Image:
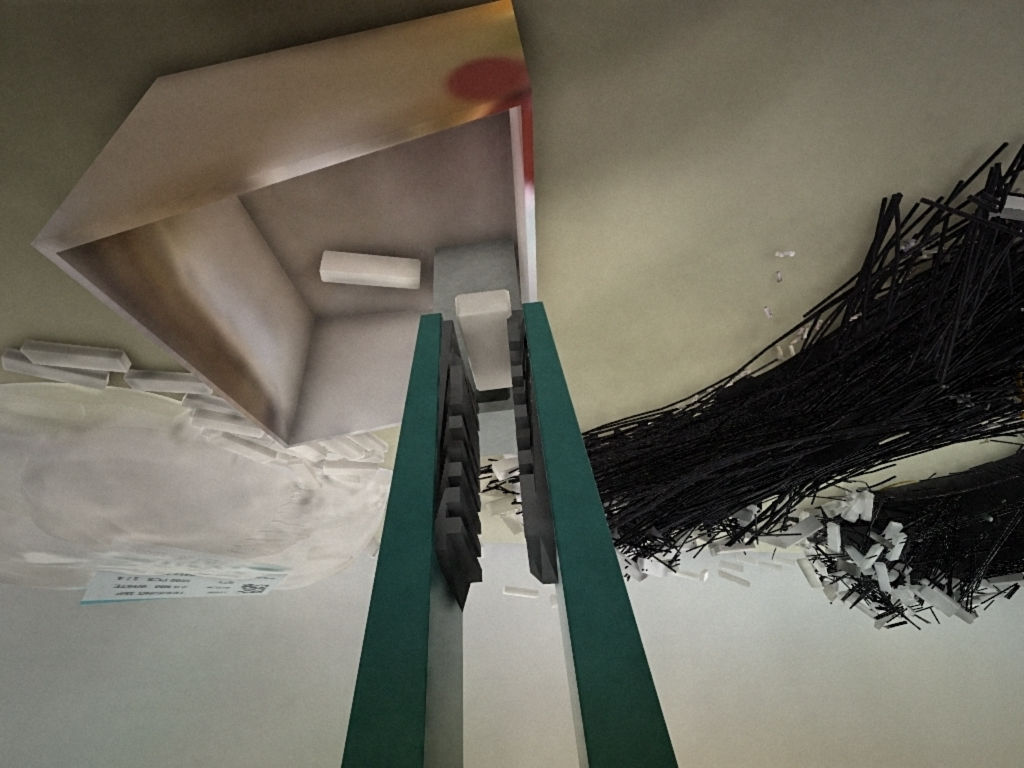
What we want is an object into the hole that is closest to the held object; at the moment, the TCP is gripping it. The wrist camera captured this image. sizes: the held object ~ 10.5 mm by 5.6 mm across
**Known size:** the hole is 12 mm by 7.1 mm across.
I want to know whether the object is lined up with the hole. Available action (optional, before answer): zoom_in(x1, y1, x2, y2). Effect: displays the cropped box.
zoom_in(400, 200, 610, 410)
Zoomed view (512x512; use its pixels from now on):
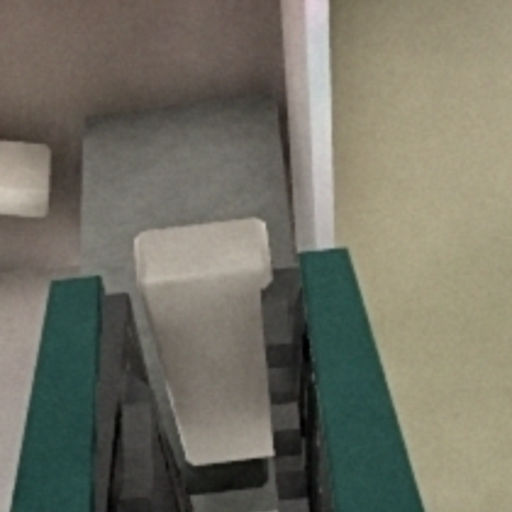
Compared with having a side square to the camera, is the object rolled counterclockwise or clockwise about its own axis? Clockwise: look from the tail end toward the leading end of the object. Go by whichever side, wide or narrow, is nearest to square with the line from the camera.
Clockwise
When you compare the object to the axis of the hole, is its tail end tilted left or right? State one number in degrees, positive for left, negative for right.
-1
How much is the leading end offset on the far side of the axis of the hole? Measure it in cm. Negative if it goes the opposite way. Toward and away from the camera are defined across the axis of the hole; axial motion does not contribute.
-0.21
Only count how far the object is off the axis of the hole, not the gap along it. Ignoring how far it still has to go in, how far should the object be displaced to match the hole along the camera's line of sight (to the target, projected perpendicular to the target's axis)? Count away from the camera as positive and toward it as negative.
+2.1 mm
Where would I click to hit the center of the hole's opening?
(214, 465)
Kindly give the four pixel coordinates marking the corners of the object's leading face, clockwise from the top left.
(184, 422), (283, 409), (289, 456), (188, 469)
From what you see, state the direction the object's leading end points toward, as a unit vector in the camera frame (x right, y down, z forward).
[0.05, 0.45, 0.89]
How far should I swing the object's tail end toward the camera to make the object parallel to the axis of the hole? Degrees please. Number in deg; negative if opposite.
-5
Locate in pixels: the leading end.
(236, 439)
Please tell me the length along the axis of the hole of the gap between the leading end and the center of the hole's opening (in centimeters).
0.74 cm
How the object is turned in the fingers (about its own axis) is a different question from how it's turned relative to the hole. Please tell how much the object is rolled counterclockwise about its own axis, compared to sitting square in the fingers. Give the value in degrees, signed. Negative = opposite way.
1
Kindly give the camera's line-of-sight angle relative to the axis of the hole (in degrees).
32°
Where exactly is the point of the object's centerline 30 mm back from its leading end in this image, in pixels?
(204, 264)
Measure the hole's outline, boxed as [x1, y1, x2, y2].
[160, 432, 270, 498]
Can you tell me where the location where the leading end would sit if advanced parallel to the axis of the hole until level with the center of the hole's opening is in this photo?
(244, 475)
